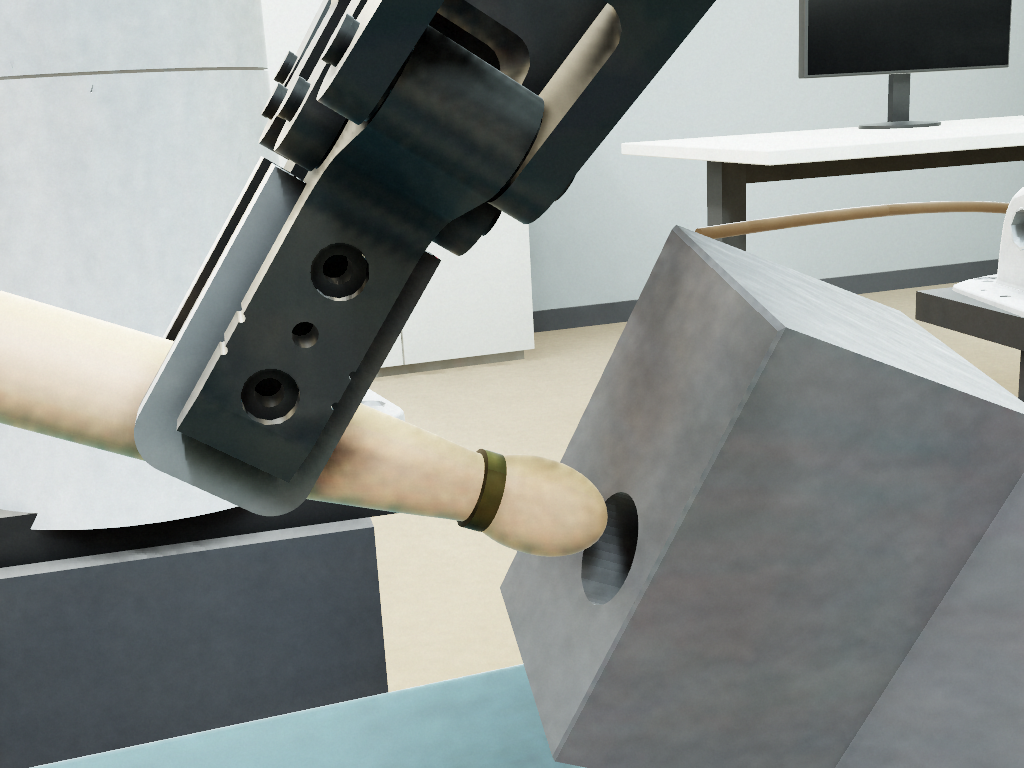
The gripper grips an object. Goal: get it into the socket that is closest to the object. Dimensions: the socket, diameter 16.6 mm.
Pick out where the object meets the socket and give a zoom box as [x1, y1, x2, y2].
[260, 318, 710, 768]
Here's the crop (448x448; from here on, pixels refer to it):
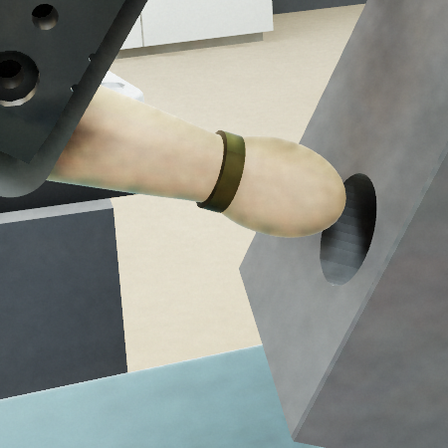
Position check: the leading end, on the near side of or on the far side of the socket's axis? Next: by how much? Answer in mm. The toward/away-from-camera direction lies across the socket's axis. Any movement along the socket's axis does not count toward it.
Far side, 1 mm
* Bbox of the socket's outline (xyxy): [320, 173, 376, 286]
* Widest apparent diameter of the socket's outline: 115 px
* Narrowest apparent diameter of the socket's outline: 51 px
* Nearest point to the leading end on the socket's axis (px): [338, 226]
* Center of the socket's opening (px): [347, 229]
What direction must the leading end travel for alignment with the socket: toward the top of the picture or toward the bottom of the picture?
Down
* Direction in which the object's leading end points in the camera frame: [0.90, 0.28, 0.32]
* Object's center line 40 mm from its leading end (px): [79, 132]
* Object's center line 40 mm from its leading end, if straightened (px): [79, 132]
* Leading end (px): [341, 205]
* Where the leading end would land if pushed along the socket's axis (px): [349, 207]
